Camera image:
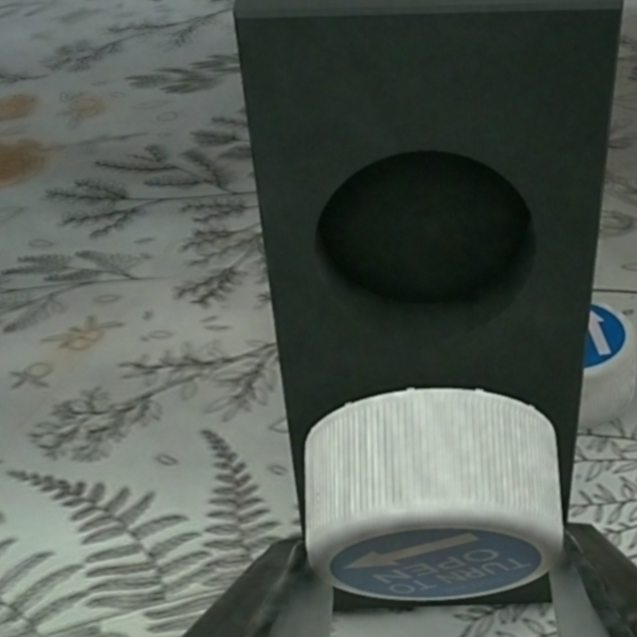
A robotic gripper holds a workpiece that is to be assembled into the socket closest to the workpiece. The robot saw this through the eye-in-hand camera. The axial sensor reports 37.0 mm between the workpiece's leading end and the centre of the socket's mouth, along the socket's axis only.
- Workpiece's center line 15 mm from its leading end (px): (435, 561)

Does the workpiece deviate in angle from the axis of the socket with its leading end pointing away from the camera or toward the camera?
Toward

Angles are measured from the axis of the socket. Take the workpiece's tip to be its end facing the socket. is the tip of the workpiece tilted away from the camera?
no

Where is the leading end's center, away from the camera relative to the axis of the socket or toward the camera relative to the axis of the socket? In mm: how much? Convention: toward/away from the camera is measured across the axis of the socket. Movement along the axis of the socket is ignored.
Away, 3 mm

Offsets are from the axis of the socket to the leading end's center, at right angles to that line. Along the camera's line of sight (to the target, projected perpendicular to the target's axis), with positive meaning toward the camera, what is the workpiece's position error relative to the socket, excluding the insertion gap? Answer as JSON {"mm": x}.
{"mm": -3}
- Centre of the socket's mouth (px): (425, 251)
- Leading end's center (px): (430, 444)

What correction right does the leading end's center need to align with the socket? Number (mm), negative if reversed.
1
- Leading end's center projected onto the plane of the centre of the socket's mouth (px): (422, 268)
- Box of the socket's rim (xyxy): [314, 150, 535, 340]
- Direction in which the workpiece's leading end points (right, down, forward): [-0.04, -0.92, 0.38]
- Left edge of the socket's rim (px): (314, 257)
